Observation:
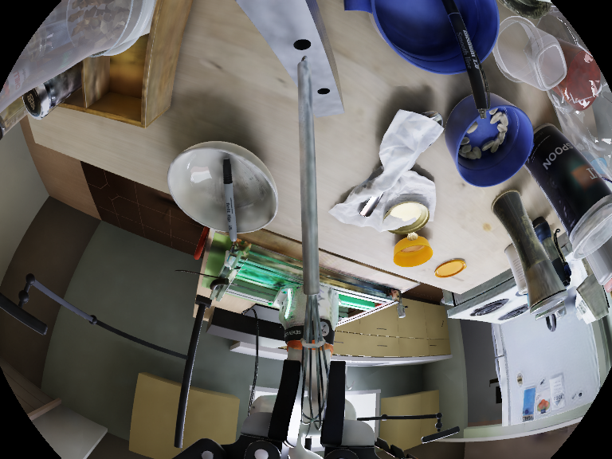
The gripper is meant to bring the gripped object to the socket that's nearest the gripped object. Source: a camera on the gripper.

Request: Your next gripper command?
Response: Swing the gripped object's tail end 3 degrees right, pivoting on its leading end. Then guide it straight in.
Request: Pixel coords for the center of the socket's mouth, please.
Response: (302, 44)
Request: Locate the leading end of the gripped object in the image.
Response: (303, 56)
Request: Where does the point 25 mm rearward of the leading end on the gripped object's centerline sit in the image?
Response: (305, 101)
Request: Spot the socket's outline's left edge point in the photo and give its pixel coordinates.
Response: (293, 45)
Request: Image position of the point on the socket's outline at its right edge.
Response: (311, 43)
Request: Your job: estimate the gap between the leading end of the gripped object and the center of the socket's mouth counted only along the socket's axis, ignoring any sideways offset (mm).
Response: 8.3 mm
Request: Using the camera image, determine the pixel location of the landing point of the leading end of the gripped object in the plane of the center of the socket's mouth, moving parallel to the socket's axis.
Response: (302, 44)
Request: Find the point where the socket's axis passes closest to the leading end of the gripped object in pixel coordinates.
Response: (303, 57)
